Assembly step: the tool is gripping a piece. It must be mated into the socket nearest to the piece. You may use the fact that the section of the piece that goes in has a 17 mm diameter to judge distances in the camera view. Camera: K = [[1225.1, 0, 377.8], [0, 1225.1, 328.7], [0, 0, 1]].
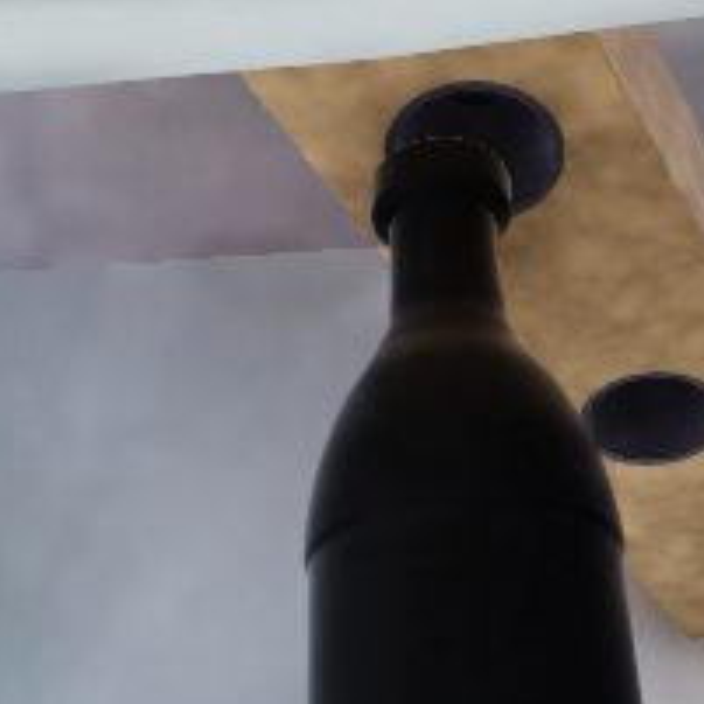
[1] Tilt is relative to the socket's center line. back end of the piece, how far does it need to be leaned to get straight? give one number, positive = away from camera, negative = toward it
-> -9°
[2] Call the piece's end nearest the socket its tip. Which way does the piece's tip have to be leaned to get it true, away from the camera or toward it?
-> Away
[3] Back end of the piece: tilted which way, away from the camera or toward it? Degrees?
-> Away from the camera, 9°
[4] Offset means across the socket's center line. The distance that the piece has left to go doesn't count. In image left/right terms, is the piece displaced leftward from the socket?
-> Yes
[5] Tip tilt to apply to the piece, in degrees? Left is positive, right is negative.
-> -5°
